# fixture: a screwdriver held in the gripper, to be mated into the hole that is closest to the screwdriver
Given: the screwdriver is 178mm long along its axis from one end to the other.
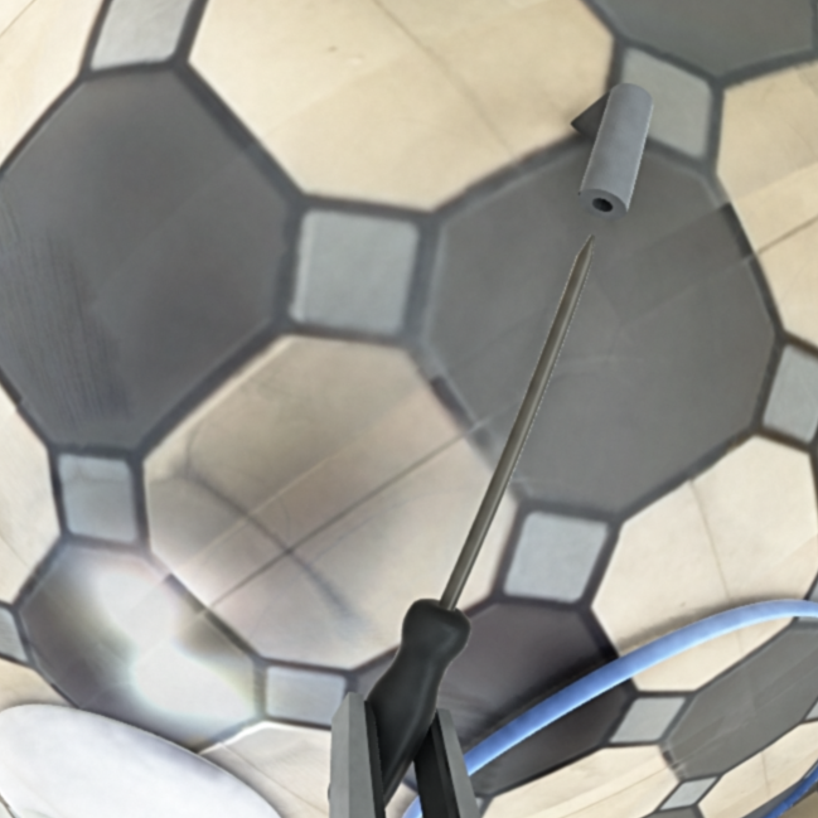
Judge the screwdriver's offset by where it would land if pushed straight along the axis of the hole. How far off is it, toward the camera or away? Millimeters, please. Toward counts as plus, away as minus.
-5.2 mm

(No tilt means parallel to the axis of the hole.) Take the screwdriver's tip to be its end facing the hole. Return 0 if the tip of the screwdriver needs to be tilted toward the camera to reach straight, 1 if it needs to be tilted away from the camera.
1

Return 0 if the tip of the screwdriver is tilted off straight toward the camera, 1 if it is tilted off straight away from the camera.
0
